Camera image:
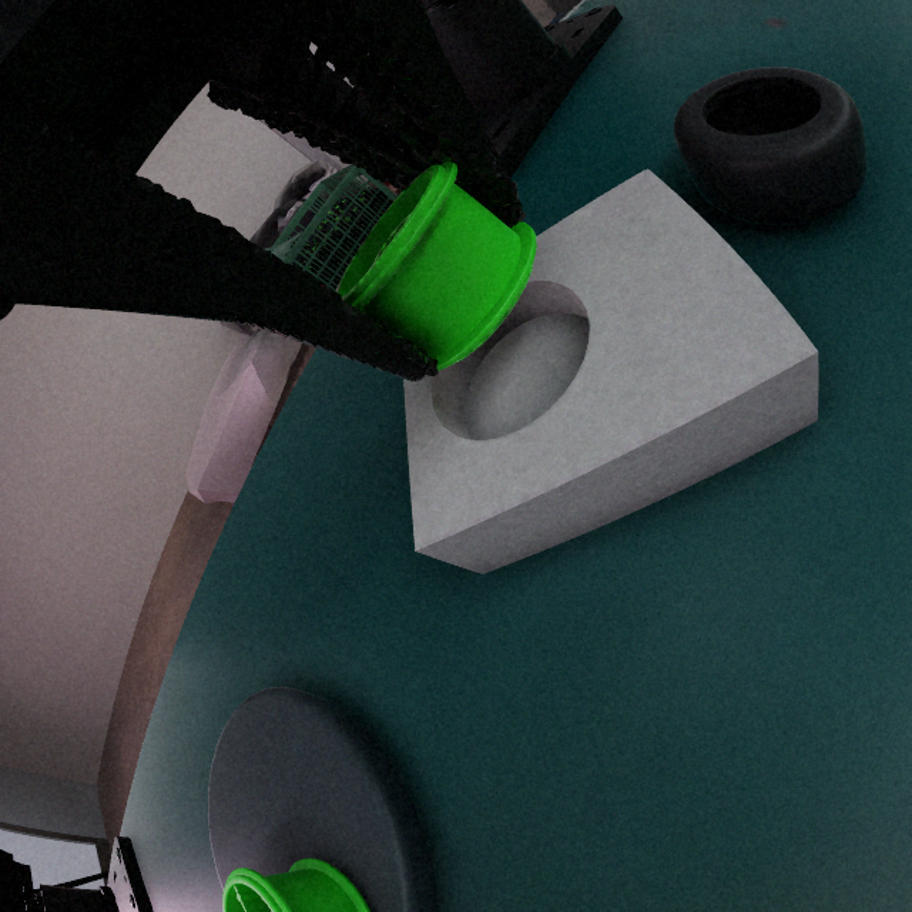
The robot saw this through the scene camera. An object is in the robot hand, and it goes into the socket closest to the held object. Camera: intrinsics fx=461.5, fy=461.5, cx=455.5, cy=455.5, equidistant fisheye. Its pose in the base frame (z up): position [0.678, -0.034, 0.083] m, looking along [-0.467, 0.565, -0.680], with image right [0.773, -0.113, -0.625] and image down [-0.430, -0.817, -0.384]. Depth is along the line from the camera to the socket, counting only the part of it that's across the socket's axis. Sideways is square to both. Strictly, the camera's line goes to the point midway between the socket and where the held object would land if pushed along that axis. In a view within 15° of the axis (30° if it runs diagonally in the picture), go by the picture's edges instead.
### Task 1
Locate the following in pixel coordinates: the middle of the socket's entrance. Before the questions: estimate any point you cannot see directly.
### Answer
x=503, y=354
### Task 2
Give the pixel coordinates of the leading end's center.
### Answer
x=475, y=299
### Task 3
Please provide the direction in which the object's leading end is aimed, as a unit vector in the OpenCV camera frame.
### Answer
[0.76, 0.41, 0.51]
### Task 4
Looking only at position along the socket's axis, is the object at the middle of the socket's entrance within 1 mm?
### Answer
no
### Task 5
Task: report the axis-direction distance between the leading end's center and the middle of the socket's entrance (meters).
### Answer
0.0123 m
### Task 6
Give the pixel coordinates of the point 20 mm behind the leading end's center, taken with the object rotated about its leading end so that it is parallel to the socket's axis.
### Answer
x=403, y=231
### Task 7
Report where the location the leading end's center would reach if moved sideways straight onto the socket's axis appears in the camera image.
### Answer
x=466, y=319
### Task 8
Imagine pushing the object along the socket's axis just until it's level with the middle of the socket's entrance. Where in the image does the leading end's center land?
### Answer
x=511, y=334
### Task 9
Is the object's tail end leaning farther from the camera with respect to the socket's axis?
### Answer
yes
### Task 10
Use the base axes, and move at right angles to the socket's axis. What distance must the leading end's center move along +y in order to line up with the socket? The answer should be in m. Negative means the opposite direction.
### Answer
-0.0038
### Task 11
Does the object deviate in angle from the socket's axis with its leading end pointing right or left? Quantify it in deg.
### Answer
right, 7°
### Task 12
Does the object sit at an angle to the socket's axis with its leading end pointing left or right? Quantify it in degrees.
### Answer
right, 7°
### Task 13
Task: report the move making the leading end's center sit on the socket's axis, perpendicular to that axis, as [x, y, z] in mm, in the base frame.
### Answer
[-2.9, -3.8, 0.0]
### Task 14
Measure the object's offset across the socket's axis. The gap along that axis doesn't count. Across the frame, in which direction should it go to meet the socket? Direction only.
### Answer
left
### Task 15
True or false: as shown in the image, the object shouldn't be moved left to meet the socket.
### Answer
False
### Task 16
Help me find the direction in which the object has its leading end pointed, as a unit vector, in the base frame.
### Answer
[0.17, -0.13, -0.98]
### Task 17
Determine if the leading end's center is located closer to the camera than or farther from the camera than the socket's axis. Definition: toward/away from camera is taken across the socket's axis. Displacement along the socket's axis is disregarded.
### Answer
farther
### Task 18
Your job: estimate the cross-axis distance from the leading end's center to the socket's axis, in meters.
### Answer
0.0048 m
